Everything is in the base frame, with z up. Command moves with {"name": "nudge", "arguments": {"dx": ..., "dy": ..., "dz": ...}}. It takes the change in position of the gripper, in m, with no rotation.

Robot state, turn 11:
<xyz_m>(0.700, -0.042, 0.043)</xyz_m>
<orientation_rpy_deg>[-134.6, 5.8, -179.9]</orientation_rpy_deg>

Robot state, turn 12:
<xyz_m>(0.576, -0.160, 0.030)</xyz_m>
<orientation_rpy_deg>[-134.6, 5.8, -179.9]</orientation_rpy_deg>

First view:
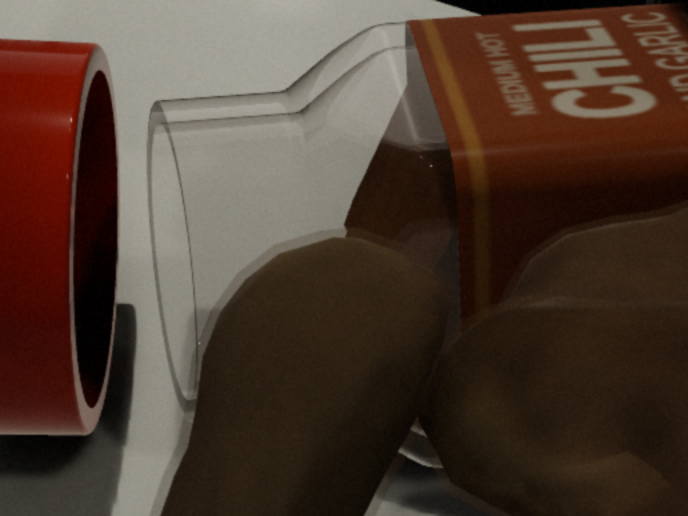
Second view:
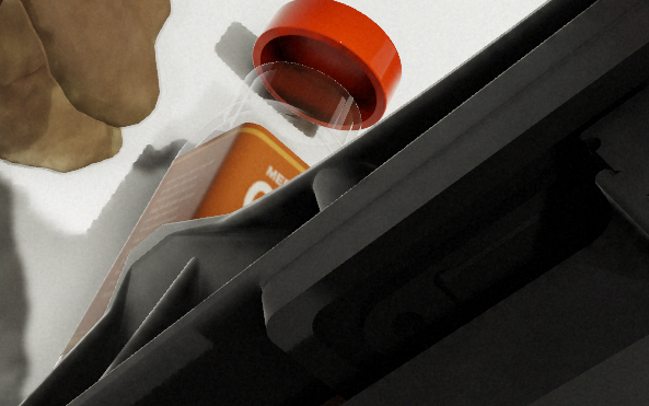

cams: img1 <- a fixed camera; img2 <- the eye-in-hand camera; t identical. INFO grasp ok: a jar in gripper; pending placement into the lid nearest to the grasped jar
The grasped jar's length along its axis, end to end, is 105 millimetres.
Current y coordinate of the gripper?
-0.160 m
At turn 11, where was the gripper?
(0.700, -0.042, 0.043)
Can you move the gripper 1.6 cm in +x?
{"name": "nudge", "arguments": {"dx": 0.016, "dy": 0.000, "dz": 0.000}}
